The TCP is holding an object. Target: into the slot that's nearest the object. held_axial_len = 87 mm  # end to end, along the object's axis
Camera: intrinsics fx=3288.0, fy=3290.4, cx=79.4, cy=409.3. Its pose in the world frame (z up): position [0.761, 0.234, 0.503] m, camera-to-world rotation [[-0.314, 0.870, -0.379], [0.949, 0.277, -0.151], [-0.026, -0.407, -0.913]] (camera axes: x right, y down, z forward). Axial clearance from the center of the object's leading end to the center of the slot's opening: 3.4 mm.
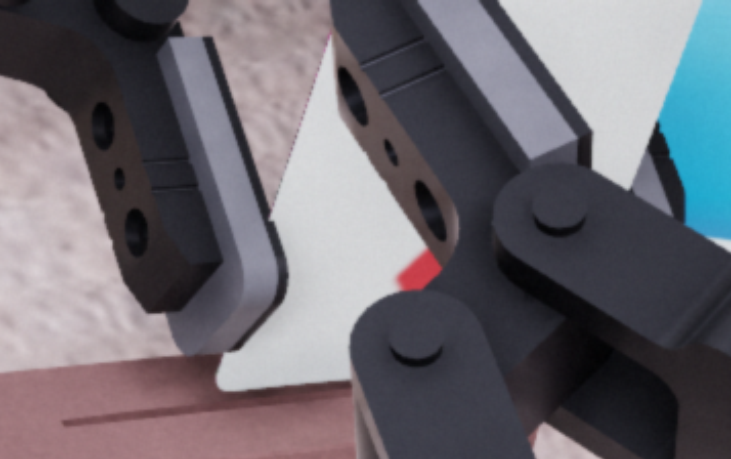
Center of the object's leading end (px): [390, 374]
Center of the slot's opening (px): [252, 403]
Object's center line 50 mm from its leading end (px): [499, 72]
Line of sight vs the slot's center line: 60°
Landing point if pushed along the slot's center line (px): [385, 395]
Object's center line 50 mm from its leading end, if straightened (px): [472, 47]
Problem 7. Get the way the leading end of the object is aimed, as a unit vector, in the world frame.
[0.52, -0.09, -0.85]
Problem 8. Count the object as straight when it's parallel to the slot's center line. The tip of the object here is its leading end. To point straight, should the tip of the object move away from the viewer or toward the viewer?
toward
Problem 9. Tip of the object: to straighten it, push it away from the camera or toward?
Toward
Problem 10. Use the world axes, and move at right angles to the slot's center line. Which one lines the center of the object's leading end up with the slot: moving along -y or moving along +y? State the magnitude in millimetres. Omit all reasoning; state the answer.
-y, 16.4 mm
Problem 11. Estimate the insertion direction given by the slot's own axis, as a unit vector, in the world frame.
[0.60, 0.00, -0.80]
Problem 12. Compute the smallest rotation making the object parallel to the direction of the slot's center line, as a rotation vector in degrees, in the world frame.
[4, -5, 3]
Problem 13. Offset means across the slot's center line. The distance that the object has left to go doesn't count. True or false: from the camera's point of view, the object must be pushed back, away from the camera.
False
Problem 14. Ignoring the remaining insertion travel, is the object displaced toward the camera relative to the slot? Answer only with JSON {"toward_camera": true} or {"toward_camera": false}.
{"toward_camera": false}
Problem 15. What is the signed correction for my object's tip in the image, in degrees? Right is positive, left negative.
5°
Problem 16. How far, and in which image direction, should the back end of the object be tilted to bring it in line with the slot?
5° to the left
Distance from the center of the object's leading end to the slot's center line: 20.5 mm
